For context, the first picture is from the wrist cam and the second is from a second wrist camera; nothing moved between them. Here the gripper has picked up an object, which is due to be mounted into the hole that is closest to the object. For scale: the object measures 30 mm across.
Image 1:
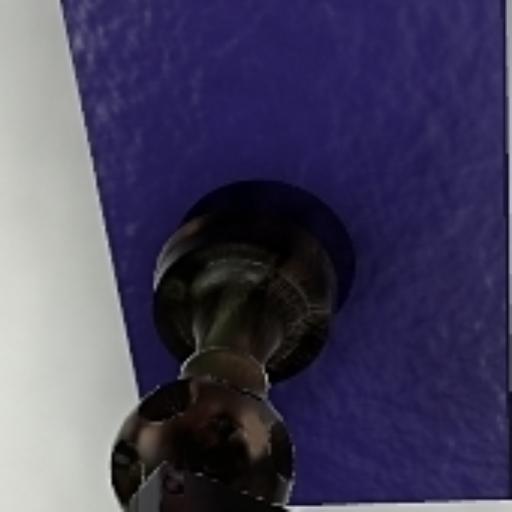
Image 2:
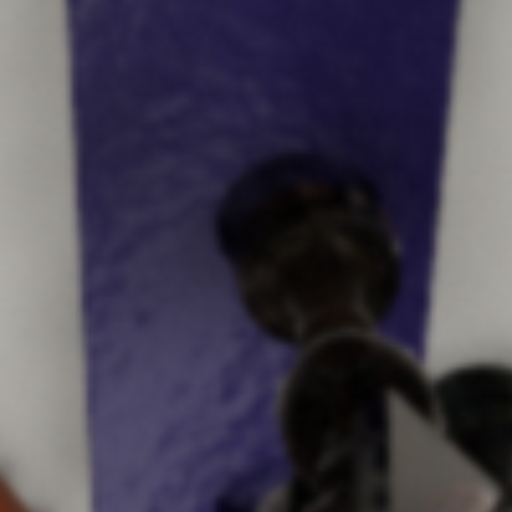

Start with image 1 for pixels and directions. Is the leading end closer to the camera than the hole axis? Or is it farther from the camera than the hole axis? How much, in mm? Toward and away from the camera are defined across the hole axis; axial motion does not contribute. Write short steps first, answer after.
Image 1: leading end at (247, 284), hole at (263, 264)
Image 2: leading end at (313, 252), hole at (299, 223)
Let g be the gap along the axis, d the offset away from image 1's camera, and s the offset to the right in image 1
s ≈ -1.9 mm
In image 1 it looks 3.8 mm out along the axis: 0.48 g + 0.88 d + 0.01 s = 3.8
In image 2 it looks 5.6 mm out along the axis: 0.59 g - 0.72 d - 0.37 s = 5.6
Solving: g = 8.2 mm, d = -0.1 mm
So: 0.1 mm closer
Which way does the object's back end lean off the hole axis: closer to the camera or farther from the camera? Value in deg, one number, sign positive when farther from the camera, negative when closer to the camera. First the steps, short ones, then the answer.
If it were straight, the object would be seen about 30° from end-on
It's seen about 35° from end-on
Its back end leans 35 - 30 = 5° farther from the camera, so its leading end points closer to the camera
So: +5
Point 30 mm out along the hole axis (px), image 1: (243, 357)
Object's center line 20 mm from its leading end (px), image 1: (232, 358)
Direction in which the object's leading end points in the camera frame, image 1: [0.09, -0.62, 0.78]
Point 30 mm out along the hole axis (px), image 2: (317, 328)
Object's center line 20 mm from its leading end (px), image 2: (329, 315)
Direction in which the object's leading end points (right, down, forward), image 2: [-0.03, -0.37, 0.93]
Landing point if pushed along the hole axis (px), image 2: (309, 226)
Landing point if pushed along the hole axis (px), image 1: (252, 261)
